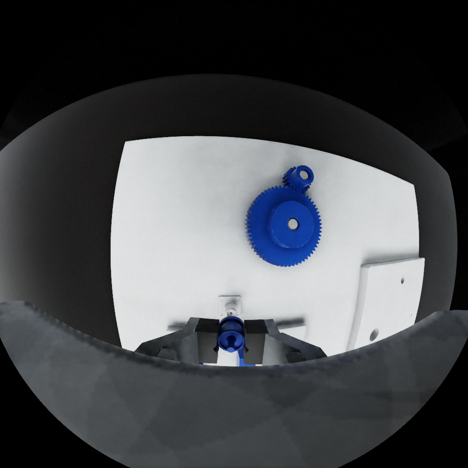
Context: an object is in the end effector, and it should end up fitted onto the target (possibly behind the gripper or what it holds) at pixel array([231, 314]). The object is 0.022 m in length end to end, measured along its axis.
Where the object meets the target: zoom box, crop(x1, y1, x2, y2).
crop(180, 270, 280, 370)
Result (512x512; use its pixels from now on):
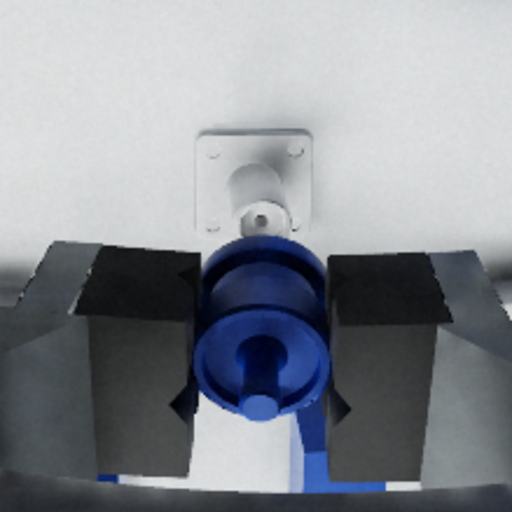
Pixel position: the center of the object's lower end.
[263, 291]
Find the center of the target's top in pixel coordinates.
[262, 227]
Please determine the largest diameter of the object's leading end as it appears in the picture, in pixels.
136
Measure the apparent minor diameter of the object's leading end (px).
114
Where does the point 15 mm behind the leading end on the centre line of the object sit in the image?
[261, 365]
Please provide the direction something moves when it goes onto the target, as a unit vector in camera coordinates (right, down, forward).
[-0.10, 0.04, 0.99]
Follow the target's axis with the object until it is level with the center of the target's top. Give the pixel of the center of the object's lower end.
[246, 203]
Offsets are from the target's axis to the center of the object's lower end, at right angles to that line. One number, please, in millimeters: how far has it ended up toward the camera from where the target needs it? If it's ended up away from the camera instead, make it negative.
+4.0 mm
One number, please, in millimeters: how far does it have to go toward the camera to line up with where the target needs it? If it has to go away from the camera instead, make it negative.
-4.0 mm
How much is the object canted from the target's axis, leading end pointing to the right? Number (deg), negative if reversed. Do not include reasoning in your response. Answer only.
6
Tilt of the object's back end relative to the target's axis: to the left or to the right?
left
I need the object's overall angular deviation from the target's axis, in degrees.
6
